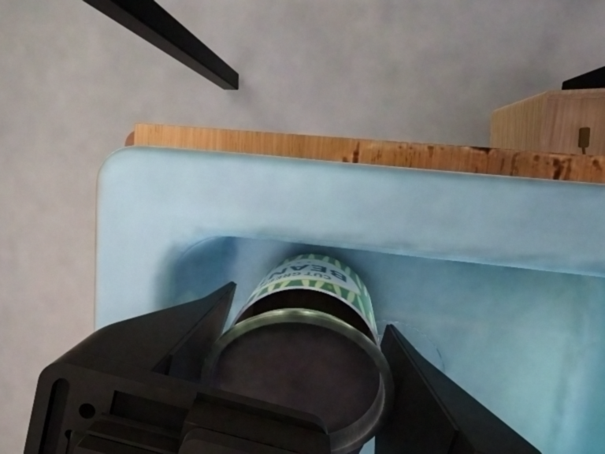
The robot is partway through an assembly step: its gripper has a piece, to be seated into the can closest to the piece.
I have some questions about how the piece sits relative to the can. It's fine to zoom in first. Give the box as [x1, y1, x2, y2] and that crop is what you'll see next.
[170, 174, 450, 454]
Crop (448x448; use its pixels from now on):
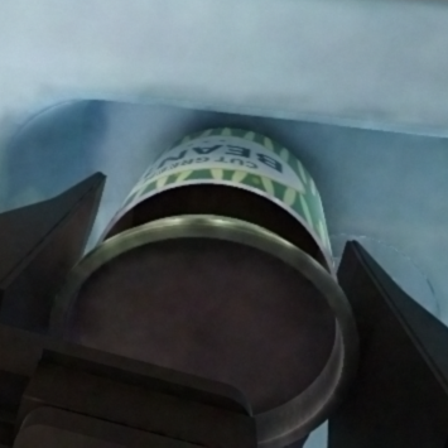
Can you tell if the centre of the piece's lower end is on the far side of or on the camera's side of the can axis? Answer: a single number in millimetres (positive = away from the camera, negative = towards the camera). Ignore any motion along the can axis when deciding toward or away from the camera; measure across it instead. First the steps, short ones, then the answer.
Leading end at x=205, y=320, can at x=210, y=302
Gap along the axis ≈ 10.3 mm
Pushed straight in, it lands at x=210, y=298
Its miss has a component of 4.1 px towards the camera
Scale that way ≈ 3.89 px/mm
Offset = 4.1 / 3.89 = 1.1 mm
Answer: -1.1
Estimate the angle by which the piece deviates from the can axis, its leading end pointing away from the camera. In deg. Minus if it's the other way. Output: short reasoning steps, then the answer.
Leading end at x=205, y=320
10 mm back along its center line: x=201, y=355
If it were straight, that would be at x=200, y=344
The difference has a component of 10.9 px away from the camera
At about 4.39 px/mm, that's 10.9 / 4.39 = 2.5 mm
Its rear end leans asin(2.5 / 10) = 14° that way, so its leading end points towards the camera
Answer: -14
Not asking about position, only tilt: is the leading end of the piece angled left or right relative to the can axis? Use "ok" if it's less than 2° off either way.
Left
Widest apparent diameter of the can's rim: 248 px
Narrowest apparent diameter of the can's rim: 228 px
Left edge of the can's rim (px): x=90, y=274
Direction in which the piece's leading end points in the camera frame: [0.07, -0.40, 0.91]
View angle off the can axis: 28°
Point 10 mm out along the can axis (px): x=205, y=324
